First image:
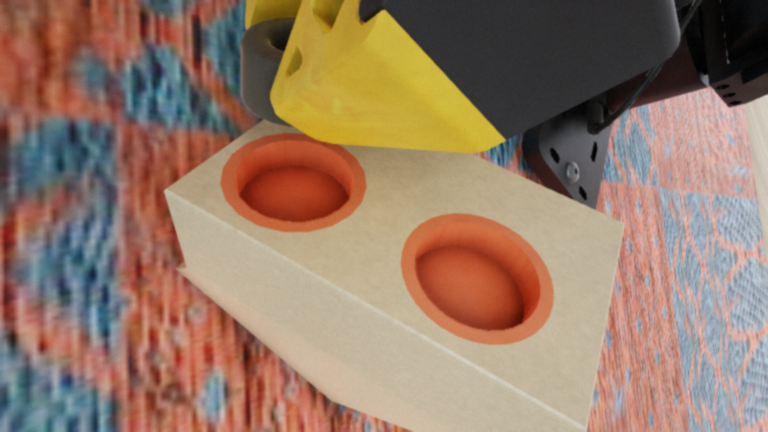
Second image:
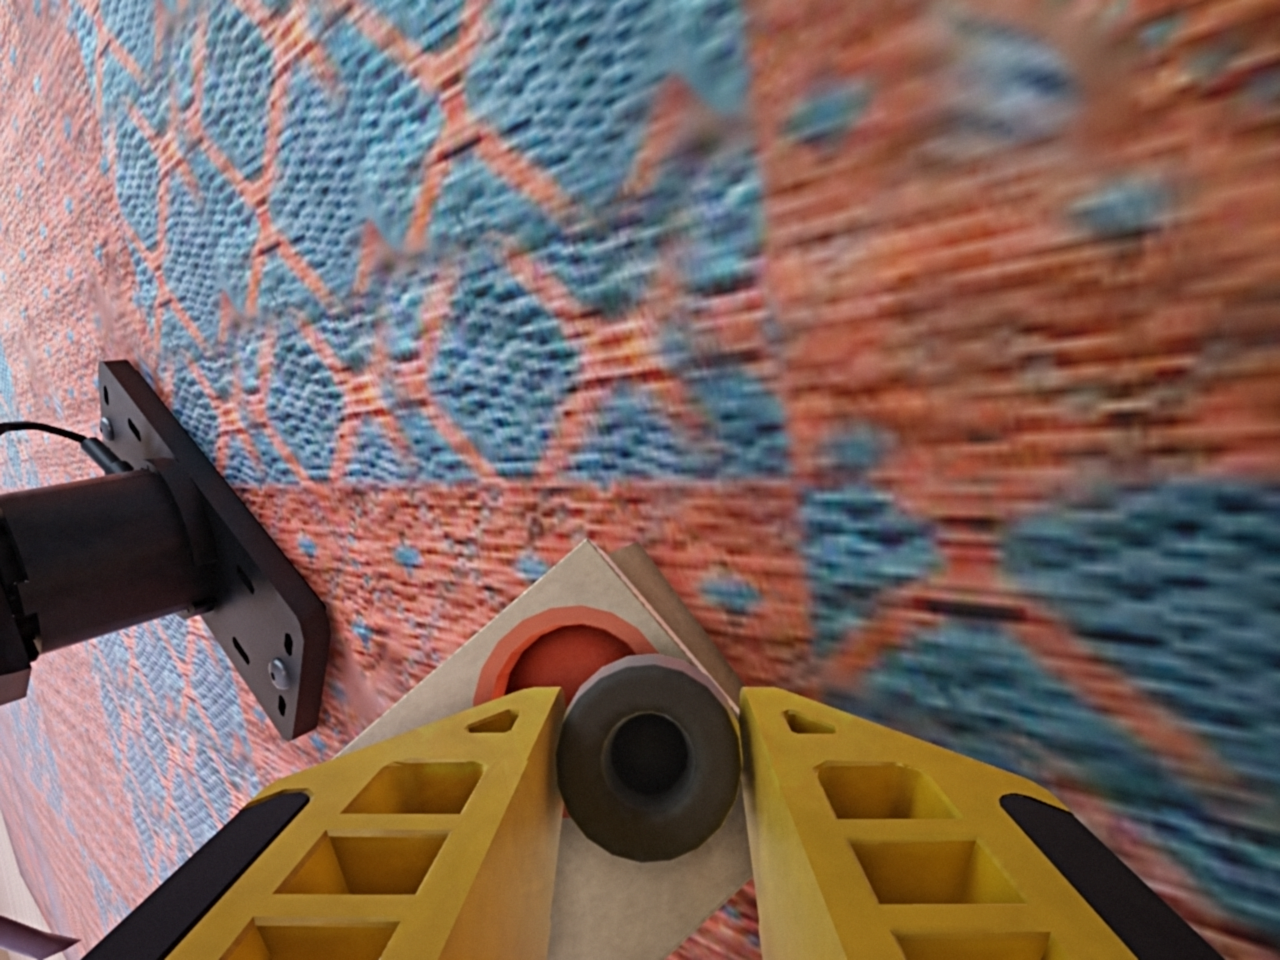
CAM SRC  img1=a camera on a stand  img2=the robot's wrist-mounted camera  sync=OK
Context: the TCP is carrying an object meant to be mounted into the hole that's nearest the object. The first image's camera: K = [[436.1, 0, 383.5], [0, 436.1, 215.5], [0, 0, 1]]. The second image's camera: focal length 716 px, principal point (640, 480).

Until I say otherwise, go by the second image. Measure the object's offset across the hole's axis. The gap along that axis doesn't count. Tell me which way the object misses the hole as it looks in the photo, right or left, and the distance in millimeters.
Right, 13.1 millimeters

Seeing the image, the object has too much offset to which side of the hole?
The right

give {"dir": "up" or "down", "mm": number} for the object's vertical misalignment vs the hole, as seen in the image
{"dir": "down", "mm": 3.8}

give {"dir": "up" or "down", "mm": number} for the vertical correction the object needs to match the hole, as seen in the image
{"dir": "up", "mm": 3.8}

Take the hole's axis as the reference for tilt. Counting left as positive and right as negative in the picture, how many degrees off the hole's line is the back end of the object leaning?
-2.2°
